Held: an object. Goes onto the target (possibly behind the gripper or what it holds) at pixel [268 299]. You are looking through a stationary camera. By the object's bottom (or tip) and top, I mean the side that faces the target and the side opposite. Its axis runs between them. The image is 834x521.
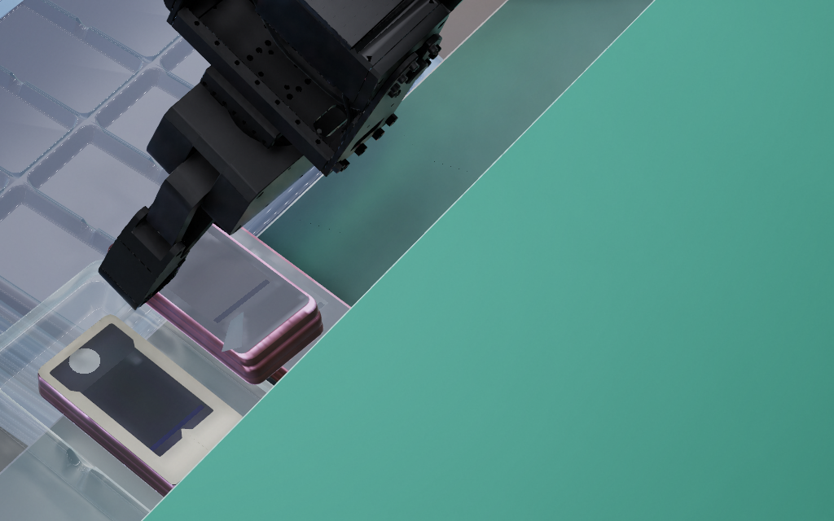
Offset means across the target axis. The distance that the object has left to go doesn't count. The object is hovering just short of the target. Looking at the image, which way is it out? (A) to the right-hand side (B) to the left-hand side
B
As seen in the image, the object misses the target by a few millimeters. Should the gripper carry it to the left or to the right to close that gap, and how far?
To the right, 26.7 mm
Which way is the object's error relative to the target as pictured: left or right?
Left
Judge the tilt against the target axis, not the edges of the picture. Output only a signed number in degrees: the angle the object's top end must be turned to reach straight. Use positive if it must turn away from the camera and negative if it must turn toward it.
-2
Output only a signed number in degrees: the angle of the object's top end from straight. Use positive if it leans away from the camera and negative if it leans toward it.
2
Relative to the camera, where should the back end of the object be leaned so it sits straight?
Toward the camera
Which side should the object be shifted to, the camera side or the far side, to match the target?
The far side, 3.2 mm.
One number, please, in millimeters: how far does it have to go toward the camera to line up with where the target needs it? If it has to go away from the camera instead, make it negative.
-3.2 mm
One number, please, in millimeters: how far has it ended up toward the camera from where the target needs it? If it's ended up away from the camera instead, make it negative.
+3.2 mm
